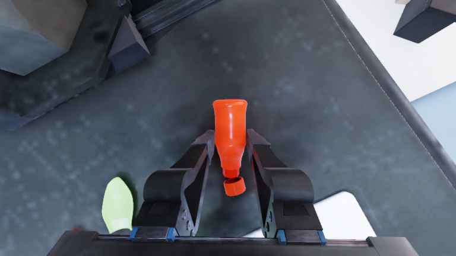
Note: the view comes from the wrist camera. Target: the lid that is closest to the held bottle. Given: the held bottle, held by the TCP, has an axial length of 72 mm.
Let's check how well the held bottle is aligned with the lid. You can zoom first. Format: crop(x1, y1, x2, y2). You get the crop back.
crop(170, 120, 270, 220)
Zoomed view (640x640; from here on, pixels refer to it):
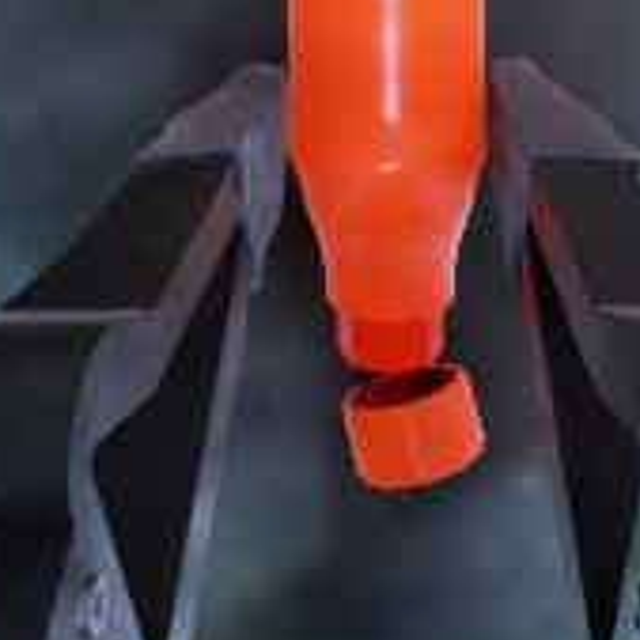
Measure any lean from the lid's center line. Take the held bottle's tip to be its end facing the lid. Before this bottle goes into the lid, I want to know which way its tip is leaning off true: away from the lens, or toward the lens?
Away from the lens
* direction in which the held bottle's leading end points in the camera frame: [0.02, 0.97, 0.22]
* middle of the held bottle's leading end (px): [391, 348]
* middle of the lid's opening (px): [403, 386]
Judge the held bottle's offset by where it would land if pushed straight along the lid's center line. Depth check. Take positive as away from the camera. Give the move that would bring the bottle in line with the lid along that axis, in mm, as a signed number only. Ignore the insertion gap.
+5.7
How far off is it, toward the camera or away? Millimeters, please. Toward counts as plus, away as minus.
+5.7 mm
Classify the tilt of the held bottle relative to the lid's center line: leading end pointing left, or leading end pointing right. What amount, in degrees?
left, 12°
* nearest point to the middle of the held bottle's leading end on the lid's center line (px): [391, 338]
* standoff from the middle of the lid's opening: 7.8 mm
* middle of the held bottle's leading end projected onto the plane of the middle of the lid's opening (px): [404, 397]
